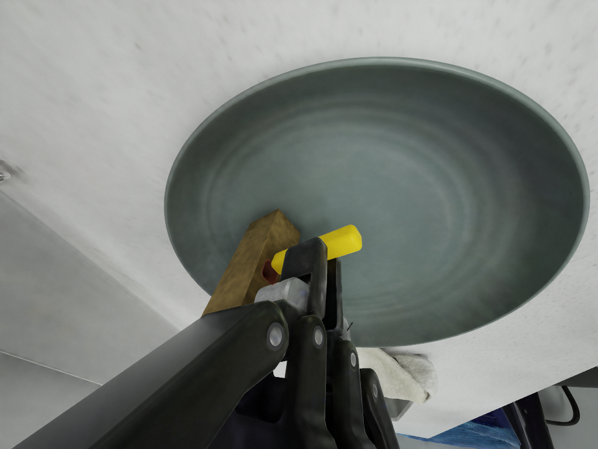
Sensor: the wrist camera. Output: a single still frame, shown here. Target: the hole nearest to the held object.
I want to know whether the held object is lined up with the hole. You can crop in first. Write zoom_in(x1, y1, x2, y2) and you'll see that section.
zoom_in(230, 220, 330, 320)
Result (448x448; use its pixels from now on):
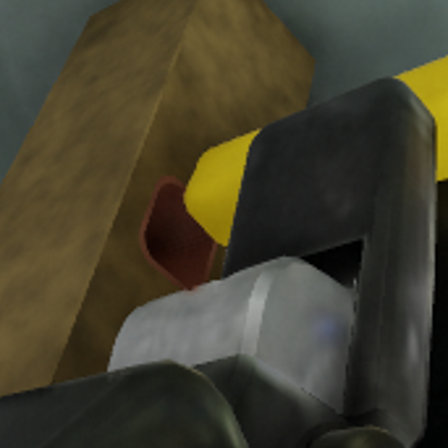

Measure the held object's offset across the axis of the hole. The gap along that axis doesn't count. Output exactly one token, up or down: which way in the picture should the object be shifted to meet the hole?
down

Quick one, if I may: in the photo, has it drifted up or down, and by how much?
Up, 2.9 mm

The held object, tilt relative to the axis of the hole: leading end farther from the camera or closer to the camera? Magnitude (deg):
farther, 1°

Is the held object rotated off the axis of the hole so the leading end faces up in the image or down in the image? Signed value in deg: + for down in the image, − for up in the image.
0

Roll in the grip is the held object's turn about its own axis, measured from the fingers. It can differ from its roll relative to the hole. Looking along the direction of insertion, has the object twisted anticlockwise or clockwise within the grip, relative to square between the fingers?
clockwise

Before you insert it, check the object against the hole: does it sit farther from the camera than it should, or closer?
Farther

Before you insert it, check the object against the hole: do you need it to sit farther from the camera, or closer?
Closer

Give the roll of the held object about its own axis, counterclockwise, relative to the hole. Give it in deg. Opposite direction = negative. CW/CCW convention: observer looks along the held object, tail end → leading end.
-5

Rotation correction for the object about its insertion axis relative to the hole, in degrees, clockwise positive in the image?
-5
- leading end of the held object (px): (208, 201)
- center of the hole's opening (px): (181, 234)
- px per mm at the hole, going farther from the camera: 5.0
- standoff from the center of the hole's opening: 2.8 mm
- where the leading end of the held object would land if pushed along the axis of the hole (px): (193, 207)
